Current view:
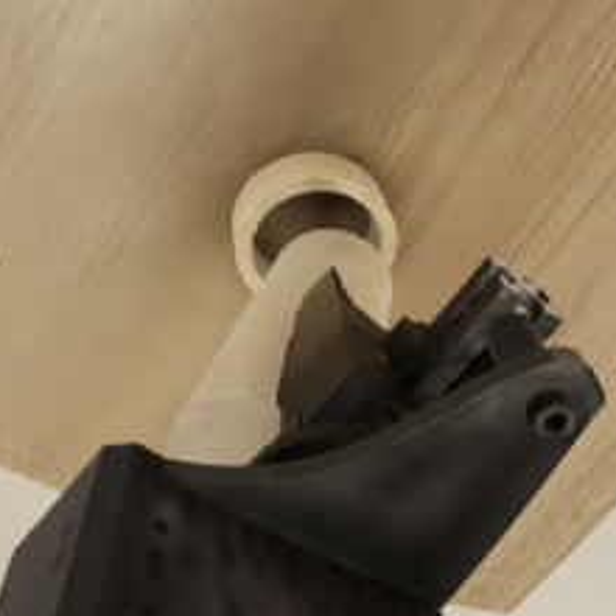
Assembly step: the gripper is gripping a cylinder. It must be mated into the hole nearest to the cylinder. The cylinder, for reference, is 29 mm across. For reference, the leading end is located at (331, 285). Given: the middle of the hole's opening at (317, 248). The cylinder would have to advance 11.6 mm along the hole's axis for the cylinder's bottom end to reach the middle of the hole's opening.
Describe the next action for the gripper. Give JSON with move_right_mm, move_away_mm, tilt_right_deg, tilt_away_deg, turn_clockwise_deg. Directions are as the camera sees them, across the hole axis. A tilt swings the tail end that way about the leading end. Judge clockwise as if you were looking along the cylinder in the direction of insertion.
{"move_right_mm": -1.0, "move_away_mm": -4.2, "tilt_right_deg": 12, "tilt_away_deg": 17, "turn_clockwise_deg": 0}

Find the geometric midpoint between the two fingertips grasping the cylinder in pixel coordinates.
(298, 381)

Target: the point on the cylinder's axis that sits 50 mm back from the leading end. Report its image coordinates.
(297, 370)

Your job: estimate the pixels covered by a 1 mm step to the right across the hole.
4.0

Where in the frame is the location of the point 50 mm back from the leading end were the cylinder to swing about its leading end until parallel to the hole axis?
(371, 419)

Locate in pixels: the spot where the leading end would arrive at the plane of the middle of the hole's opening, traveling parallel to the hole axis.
(324, 260)

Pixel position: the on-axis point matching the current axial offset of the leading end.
(324, 272)
